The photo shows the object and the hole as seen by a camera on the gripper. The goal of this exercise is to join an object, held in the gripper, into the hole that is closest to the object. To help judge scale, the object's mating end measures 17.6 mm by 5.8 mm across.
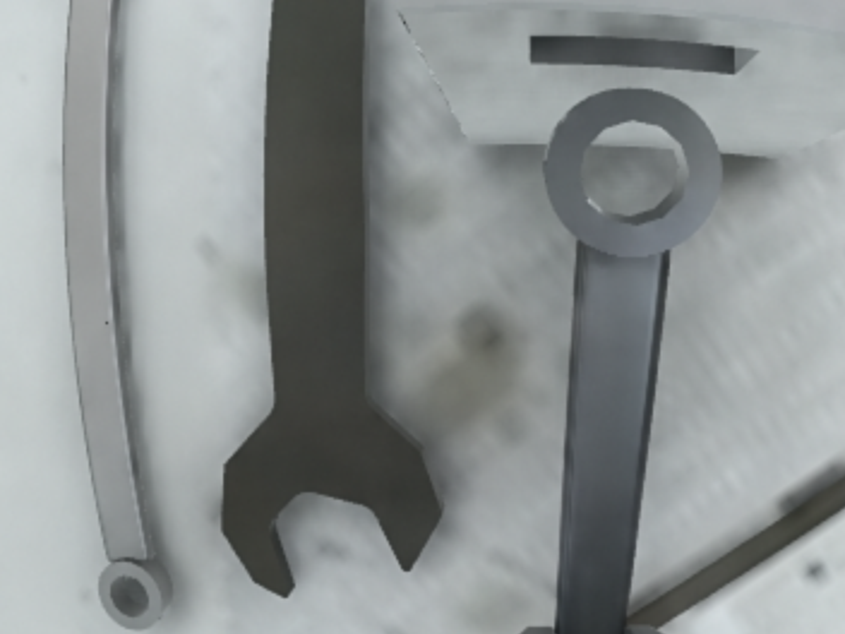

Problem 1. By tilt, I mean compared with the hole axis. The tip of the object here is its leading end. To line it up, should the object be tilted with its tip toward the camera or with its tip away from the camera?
Tilt it 14° with its tip away from the camera.

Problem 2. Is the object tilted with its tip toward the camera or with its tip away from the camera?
It's tilted 14° with its tip toward the camera.

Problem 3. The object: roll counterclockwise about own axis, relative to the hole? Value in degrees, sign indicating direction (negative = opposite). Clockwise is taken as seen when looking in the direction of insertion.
-1

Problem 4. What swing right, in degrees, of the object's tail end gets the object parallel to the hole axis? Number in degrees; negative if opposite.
3

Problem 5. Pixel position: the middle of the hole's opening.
[640, 53]

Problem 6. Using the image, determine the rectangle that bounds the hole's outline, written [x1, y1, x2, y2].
[528, 35, 761, 75]

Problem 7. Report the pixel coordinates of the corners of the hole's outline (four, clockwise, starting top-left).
[528, 35], [761, 50], [734, 75], [529, 63]

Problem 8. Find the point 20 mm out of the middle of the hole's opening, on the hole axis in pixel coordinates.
[638, 240]

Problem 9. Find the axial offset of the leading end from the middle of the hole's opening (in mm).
3.9

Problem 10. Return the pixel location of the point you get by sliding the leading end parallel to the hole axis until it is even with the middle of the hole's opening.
[636, 52]

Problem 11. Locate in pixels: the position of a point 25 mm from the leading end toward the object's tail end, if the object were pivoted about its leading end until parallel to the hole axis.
[633, 326]
